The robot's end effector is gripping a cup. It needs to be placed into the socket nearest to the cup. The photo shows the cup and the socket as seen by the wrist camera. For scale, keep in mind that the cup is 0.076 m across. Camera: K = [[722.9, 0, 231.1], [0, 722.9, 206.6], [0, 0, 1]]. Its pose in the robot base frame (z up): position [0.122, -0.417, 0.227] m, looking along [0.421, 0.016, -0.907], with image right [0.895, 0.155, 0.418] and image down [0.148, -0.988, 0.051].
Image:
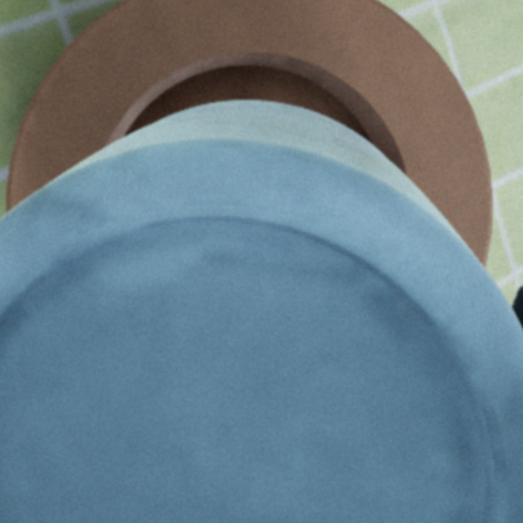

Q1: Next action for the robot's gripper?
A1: Swing the cup's rear end 5° right, pivoting on its leading end. Move the cup 4 mm right and 13 mm toward the top of the picture. Then slide it straight in.
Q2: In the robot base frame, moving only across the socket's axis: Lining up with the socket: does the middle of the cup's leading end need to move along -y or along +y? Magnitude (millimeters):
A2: +y, 14 mm
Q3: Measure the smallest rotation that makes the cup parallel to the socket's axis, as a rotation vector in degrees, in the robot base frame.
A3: [-1, 5, 0]
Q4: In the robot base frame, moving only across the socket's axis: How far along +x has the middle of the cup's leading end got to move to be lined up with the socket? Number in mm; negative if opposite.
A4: 1
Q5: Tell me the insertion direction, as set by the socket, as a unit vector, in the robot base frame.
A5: [0.38, 0.08, -0.92]
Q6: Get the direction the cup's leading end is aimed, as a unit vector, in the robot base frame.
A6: [0.46, 0.09, -0.89]
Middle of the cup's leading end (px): [245, 295]
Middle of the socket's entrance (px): [252, 213]
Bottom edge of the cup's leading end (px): [244, 485]
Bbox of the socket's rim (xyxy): [91, 52, 410, 369]
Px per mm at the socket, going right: 4.1
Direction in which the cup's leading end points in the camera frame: [0.05, -0.07, 1.00]
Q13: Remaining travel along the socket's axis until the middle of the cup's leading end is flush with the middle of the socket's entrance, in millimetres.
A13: Unclear when looking along the axis: probably 32 to 50 mm. A look from the side would settle it.
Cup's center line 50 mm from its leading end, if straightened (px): [265, 372]
